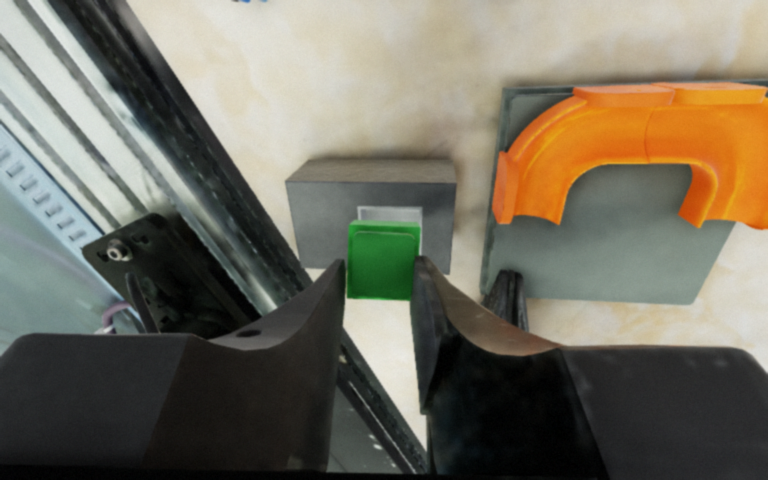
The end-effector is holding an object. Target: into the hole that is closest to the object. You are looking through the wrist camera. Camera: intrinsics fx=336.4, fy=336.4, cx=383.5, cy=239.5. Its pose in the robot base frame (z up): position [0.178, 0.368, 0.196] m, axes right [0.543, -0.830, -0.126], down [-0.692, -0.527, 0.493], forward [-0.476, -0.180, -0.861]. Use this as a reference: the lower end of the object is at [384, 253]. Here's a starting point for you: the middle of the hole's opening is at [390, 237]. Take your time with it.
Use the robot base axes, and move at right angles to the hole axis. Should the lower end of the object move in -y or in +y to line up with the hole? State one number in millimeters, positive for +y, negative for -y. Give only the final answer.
-2.4
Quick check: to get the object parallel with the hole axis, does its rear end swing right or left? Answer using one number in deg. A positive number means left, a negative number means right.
2
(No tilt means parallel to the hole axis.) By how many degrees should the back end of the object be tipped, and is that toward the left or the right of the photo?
2°, toward the left.
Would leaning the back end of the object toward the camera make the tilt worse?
Yes
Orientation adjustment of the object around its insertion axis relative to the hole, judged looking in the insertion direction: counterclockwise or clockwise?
counterclockwise
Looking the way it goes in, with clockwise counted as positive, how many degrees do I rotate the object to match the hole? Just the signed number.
-3
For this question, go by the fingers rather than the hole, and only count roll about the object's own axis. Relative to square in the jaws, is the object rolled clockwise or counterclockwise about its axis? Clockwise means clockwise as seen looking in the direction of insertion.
Clockwise
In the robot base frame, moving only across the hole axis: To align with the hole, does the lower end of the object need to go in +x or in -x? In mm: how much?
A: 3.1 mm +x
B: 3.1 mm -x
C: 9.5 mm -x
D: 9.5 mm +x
B
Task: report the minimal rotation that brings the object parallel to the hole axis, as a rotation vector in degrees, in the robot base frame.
[6, -20, 0]
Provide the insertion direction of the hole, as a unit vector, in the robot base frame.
[0.00, 0.00, -1.00]
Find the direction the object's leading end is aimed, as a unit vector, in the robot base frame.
[-0.35, -0.10, -0.93]
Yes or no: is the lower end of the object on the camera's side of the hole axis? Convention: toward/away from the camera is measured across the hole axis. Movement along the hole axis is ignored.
Yes
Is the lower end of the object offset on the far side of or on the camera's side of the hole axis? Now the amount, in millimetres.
3.8 mm to the camera's side
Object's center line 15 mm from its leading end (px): [383, 261]
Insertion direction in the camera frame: [0.13, -0.49, 0.86]
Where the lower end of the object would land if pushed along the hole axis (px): [389, 230]
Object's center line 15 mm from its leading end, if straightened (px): [379, 272]
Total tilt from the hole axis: 21°
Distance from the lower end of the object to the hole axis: 3.9 mm
